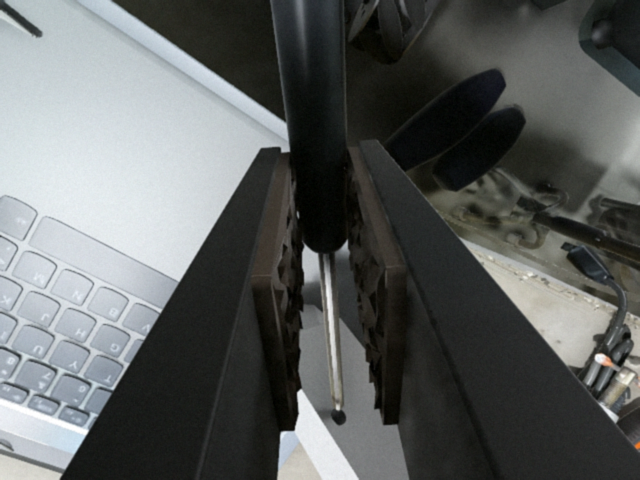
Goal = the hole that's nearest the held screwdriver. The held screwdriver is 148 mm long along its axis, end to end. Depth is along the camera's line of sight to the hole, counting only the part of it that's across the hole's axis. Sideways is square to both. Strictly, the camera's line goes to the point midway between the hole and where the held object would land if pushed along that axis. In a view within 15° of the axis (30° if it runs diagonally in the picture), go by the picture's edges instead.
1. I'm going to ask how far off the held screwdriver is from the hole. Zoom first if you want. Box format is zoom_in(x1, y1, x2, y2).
zoom_in(310, 360, 410, 460)
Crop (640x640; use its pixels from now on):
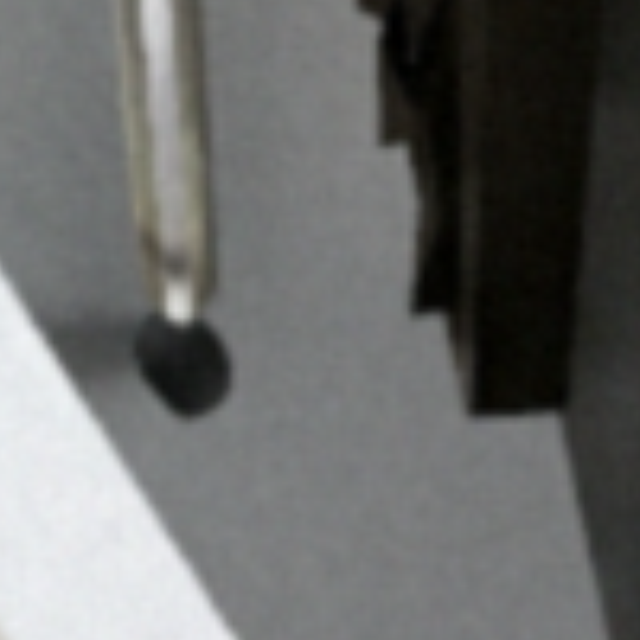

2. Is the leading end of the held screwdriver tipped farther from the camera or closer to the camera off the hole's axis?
Farther

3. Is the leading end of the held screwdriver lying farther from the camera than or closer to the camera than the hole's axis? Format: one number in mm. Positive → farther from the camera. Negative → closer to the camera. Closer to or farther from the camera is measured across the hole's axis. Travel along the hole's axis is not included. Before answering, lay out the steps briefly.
Leading end at (183,329), hole at (183,363)
Gap along the axis ≈ 0.2 mm
Pushed straight in, it lands at (182,330)
Its miss has a component of 23.2 px farther from the camera
Scale that way ≈ 14.87 px/mm
Offset = 23.2 / 14.87 = 1.6 mm
Answer: 1.6
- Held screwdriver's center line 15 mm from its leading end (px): (171,169)
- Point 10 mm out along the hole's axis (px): (263,263)
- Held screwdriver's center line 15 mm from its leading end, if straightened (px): (304,175)
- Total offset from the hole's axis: 1.9 mm
